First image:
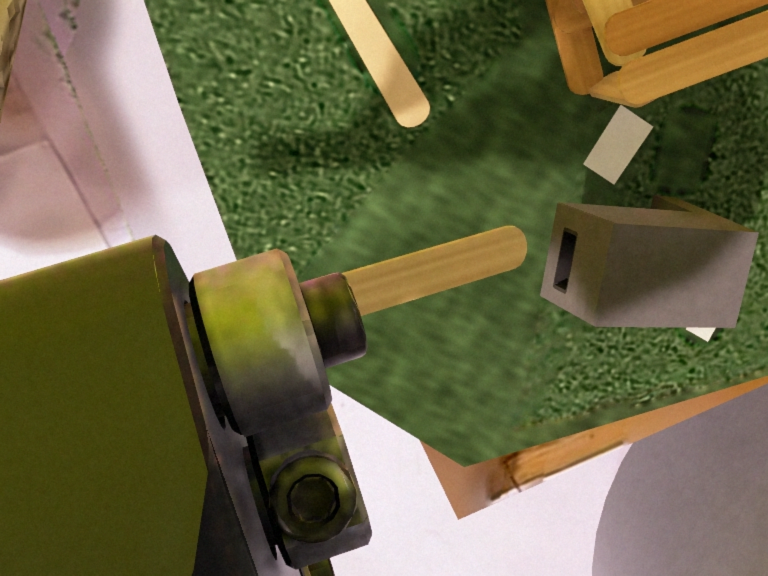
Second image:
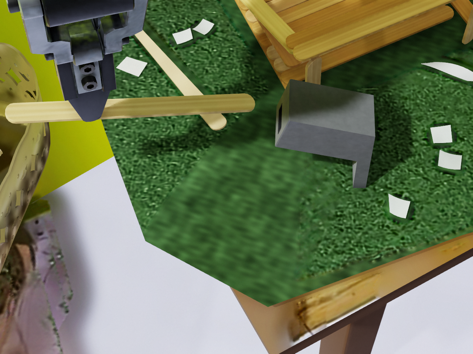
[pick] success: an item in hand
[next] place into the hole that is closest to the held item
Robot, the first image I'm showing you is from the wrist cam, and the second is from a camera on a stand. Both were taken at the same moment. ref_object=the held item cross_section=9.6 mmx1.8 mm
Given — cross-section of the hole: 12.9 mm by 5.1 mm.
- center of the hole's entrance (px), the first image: (565, 260)
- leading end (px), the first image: (525, 242)
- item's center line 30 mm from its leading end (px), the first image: (402, 279)
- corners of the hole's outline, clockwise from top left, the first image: (564, 230), (576, 235), (565, 290), (554, 284)
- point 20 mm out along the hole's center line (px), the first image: (488, 257)
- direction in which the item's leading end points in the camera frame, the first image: [0.90, -0.27, 0.33]
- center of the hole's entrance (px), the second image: (280, 118)
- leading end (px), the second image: (254, 102)
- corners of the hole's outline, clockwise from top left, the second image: (282, 104), (281, 127), (278, 133), (278, 110)
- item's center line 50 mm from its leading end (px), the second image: (148, 107)
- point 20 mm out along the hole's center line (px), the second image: (238, 110)
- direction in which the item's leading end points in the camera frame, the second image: [0.94, -0.08, 0.34]
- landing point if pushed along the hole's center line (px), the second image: (282, 107)
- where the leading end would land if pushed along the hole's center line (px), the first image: (575, 245)

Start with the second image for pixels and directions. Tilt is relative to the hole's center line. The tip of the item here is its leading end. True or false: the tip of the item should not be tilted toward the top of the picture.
True

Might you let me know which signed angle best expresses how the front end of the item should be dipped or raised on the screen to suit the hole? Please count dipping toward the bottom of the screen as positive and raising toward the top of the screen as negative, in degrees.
+12°

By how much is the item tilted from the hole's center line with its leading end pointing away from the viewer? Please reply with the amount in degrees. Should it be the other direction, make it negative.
12

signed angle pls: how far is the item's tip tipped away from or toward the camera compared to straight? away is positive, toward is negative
+12°

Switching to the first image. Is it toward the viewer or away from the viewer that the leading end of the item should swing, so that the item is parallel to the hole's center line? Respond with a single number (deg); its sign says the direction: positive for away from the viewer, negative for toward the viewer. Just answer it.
2

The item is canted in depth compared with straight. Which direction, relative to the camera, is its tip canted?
Toward the camera

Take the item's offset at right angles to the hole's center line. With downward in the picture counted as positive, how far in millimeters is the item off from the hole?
-4 mm

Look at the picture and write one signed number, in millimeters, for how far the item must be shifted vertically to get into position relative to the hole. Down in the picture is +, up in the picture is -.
+4 mm
